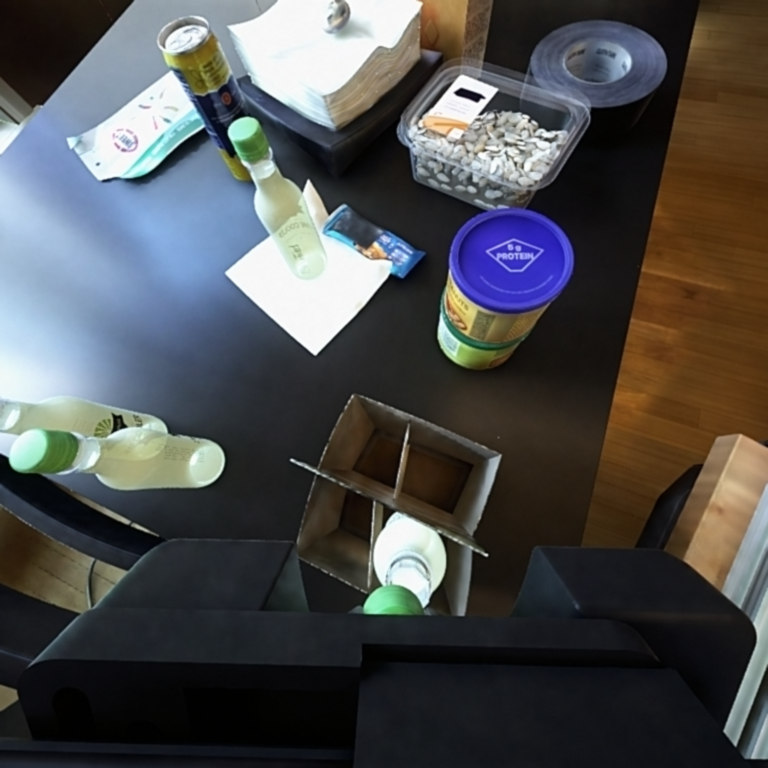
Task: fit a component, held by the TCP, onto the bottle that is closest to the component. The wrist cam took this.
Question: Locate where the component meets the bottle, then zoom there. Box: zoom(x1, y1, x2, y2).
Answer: zoom(320, 540, 470, 690)
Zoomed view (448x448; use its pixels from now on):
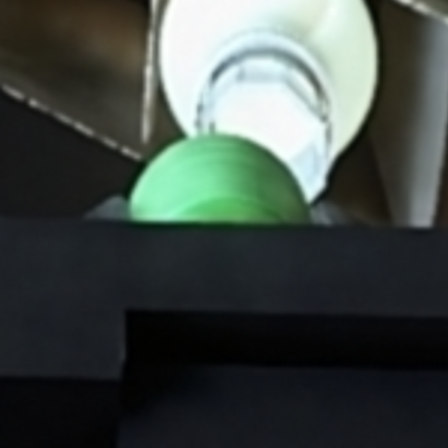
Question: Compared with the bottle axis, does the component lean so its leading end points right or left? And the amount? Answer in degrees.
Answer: 7 degrees left
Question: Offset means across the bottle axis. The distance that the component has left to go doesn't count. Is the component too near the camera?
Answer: No
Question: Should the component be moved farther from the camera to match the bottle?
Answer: No
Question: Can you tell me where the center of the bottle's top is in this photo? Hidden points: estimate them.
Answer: x=261, y=152
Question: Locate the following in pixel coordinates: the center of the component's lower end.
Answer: x=219, y=234
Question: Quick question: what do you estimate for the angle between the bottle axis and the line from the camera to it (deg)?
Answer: 16
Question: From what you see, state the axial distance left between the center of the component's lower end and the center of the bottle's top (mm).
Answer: 17
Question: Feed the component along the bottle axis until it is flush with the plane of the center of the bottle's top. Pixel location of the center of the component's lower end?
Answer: x=226, y=187
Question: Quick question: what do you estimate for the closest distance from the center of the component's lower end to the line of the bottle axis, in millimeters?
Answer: 7
